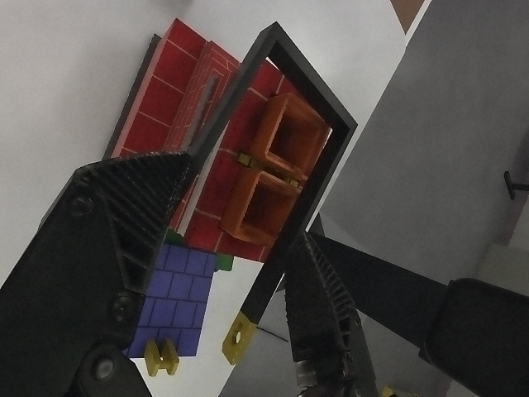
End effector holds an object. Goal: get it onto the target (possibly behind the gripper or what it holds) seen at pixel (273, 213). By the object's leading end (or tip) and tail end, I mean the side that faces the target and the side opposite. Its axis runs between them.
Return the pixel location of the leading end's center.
(241, 202)
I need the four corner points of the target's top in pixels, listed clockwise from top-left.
(259, 167), (308, 192), (285, 252), (231, 238)
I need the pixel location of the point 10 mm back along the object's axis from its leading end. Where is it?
(251, 205)
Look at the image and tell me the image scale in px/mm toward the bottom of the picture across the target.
1.6
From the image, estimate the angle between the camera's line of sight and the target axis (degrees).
38.0
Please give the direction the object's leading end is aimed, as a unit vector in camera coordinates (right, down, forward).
[-0.55, -0.16, 0.82]
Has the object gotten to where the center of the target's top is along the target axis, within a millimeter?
No
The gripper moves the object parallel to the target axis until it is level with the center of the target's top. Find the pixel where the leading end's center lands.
(236, 200)
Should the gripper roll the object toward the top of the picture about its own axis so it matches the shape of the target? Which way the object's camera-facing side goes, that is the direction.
No
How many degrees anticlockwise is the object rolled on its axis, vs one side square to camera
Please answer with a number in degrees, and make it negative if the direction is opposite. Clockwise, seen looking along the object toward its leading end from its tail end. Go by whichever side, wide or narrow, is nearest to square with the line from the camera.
-10.4
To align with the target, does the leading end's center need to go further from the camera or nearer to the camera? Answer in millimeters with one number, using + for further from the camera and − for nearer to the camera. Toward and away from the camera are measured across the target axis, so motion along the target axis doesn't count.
27.2
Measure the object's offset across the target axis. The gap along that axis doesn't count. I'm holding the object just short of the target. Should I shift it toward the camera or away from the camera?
I should shift it away from the camera.
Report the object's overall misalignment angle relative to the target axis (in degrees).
1.1
